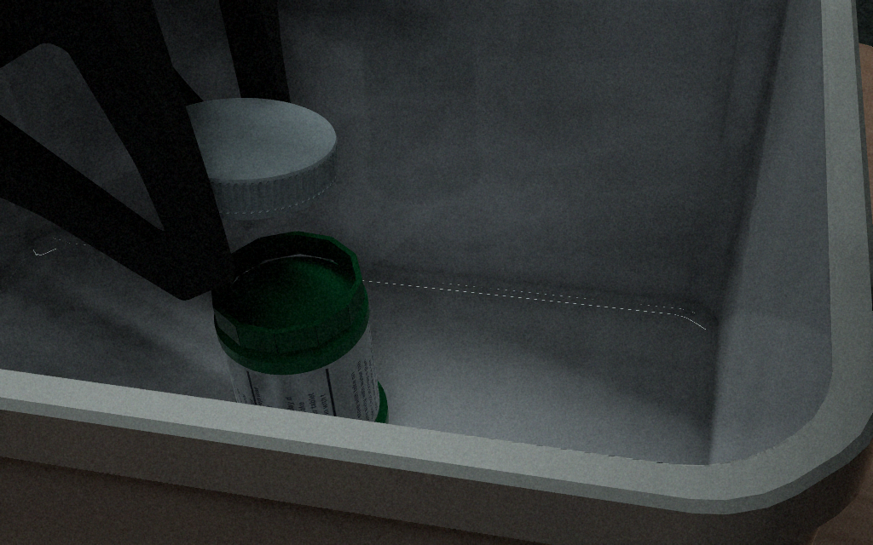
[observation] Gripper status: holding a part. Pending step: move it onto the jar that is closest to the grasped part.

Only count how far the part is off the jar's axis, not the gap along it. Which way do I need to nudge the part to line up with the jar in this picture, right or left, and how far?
Right, 4.5 mm
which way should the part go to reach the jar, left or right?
right
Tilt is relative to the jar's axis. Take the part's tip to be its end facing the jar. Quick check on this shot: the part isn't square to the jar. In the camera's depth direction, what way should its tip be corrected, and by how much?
Away from the camera, 8°
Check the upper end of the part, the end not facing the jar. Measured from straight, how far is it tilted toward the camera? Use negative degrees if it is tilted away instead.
-8°
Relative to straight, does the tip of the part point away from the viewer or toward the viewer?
toward
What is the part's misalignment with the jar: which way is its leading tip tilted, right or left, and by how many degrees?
Left, 8 degrees
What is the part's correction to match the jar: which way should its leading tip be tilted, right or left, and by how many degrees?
Right, 8 degrees
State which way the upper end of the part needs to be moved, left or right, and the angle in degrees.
Left, 8 degrees
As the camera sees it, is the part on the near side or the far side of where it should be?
the far side
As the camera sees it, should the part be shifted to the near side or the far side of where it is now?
the near side
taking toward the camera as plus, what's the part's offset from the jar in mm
-6.3 mm
